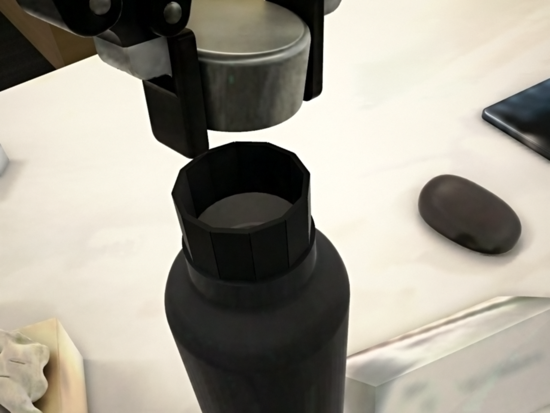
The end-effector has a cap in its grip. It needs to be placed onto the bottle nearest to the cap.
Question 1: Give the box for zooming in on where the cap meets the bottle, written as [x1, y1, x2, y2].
[90, 0, 390, 300]
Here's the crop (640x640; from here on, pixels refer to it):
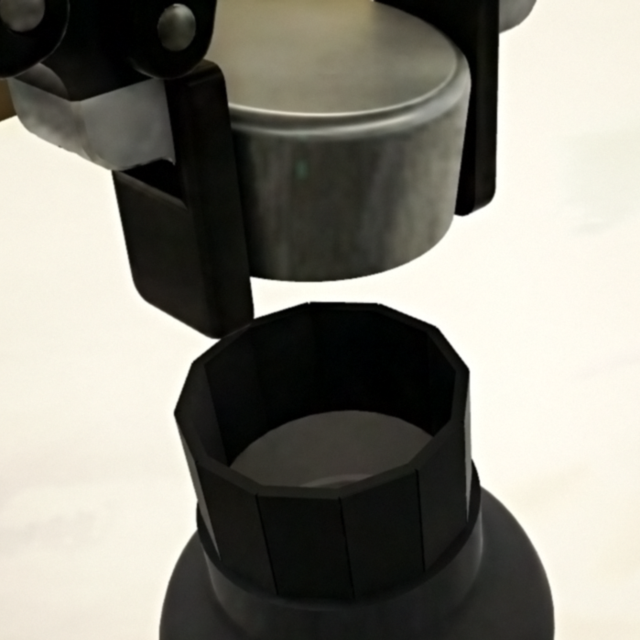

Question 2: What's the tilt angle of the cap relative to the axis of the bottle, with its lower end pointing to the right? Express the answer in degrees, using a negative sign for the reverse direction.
-9

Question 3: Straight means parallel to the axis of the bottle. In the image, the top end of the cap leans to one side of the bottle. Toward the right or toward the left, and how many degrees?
Toward the right, 9°

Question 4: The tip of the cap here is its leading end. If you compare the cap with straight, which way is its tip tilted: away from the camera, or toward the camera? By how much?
Toward the camera, 3 degrees

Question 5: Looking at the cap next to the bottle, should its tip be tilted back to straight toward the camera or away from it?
Its tip should be tilted back away from the camera.

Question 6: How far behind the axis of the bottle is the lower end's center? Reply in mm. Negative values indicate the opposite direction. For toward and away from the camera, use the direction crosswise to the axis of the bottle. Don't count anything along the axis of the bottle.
30.2

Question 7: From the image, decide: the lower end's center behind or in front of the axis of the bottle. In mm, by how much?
behind, 30.2 mm
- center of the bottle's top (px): (322,390)
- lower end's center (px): (297,195)
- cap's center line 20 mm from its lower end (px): (300,72)
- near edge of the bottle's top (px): (338,498)
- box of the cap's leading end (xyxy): [136, 125, 453, 283]
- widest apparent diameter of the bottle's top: 297 px
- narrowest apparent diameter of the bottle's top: 197 px
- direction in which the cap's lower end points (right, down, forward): [-0.08, 0.75, 0.65]
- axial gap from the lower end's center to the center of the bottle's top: 14.4 mm
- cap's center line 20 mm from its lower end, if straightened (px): (279,77)
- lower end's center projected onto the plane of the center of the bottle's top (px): (308,270)
